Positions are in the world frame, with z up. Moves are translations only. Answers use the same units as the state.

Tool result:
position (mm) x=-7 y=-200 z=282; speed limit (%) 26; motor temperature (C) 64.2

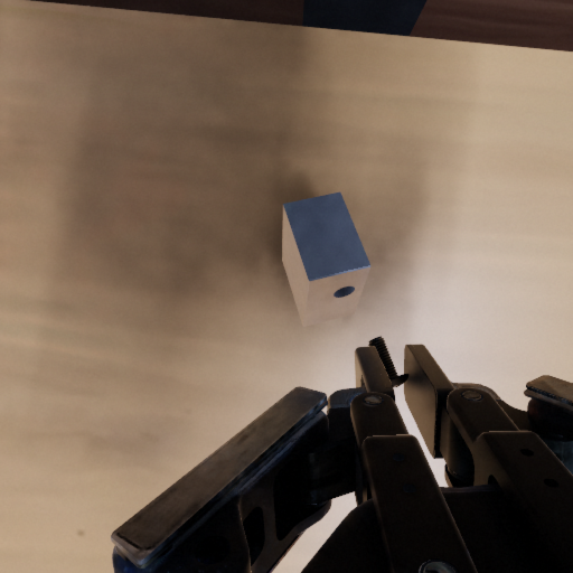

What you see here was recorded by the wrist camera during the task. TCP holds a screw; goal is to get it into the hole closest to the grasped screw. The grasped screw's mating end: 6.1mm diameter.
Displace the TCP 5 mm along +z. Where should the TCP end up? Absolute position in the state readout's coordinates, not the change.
x=-7 y=-200 z=287
